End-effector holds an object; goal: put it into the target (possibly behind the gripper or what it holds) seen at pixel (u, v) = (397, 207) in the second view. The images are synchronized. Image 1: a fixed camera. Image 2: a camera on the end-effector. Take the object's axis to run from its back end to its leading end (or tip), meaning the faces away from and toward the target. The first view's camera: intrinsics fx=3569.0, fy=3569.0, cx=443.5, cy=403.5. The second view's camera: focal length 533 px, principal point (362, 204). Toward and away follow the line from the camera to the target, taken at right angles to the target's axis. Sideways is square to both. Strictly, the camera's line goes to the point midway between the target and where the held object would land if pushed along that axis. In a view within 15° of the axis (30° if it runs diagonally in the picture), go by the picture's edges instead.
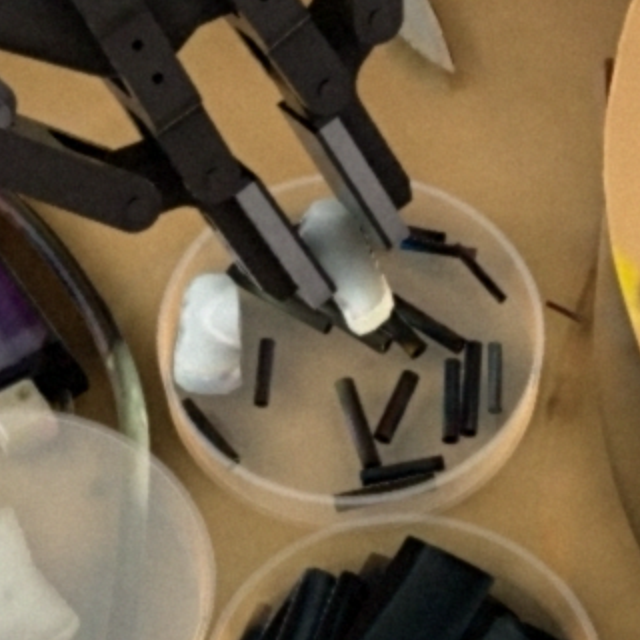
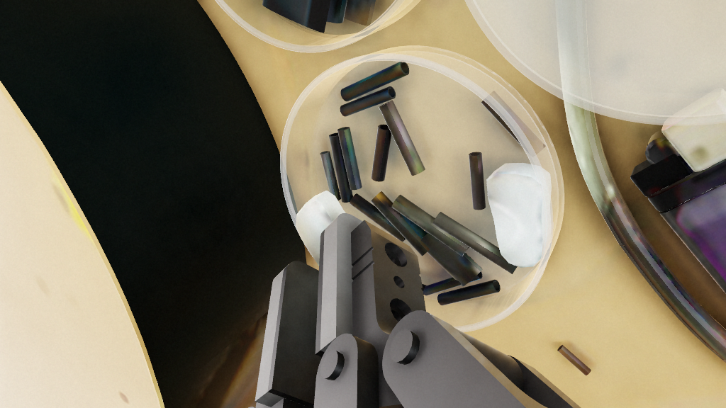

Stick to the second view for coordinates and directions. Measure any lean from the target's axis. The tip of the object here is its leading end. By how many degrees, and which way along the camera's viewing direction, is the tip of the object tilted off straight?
11° away from the camera
